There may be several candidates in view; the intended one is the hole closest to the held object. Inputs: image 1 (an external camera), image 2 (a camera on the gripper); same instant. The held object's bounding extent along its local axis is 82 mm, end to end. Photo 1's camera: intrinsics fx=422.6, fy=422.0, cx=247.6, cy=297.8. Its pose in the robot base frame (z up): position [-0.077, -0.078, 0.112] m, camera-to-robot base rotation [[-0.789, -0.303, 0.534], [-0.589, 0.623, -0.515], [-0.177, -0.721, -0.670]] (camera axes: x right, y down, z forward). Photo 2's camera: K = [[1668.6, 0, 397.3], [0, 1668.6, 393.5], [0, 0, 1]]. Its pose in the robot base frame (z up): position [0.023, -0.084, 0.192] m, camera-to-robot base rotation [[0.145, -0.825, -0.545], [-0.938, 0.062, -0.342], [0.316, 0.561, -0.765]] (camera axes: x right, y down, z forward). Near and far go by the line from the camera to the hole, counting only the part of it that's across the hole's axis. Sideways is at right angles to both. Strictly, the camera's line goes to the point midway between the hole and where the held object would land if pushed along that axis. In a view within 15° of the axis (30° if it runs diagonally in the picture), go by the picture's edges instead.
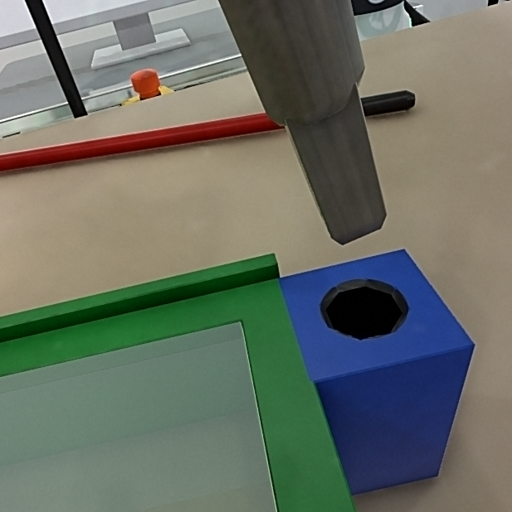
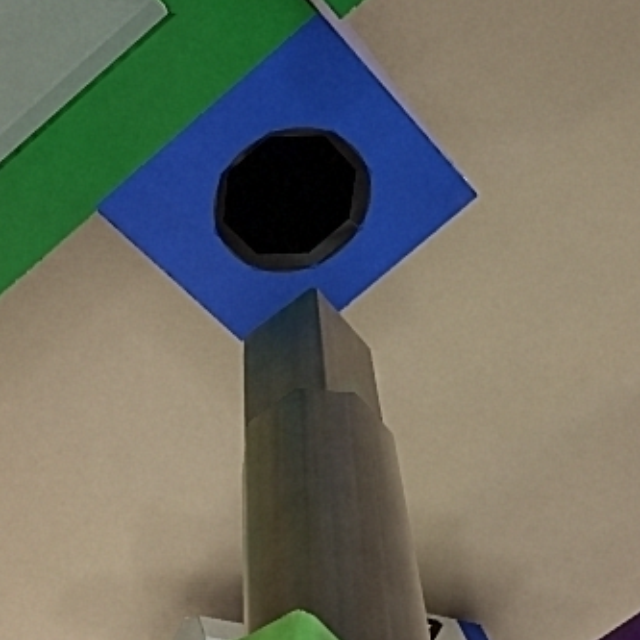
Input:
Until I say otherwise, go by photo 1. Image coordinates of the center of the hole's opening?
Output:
(363, 306)
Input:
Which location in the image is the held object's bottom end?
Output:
(355, 225)
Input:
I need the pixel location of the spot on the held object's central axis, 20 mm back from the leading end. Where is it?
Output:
(315, 101)
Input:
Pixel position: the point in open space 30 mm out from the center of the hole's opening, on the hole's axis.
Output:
(364, 155)
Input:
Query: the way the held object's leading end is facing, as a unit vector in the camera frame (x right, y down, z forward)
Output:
[0.41, 0.58, 0.71]
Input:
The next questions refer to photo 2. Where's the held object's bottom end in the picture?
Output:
(305, 330)
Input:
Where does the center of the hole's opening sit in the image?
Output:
(293, 201)
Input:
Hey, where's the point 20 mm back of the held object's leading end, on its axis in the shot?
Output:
(316, 442)
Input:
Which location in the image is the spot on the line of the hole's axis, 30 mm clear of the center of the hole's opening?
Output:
(389, 370)
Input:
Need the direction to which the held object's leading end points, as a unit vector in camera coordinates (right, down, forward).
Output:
[-0.09, -0.46, 0.88]
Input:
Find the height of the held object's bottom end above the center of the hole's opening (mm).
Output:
21.7
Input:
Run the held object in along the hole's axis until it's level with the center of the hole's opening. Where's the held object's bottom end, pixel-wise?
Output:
(244, 211)
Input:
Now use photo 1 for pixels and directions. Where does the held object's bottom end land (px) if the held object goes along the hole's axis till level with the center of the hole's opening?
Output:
(355, 325)
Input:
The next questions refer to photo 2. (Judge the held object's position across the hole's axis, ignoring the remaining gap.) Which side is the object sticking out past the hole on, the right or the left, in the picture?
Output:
left
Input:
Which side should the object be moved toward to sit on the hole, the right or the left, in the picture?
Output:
right
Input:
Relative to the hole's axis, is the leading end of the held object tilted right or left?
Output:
right
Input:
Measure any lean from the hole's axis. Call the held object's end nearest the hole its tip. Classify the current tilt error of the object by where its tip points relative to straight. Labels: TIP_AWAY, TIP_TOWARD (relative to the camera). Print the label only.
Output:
TIP_AWAY
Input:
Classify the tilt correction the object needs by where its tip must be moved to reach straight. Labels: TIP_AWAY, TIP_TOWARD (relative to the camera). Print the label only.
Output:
TIP_TOWARD
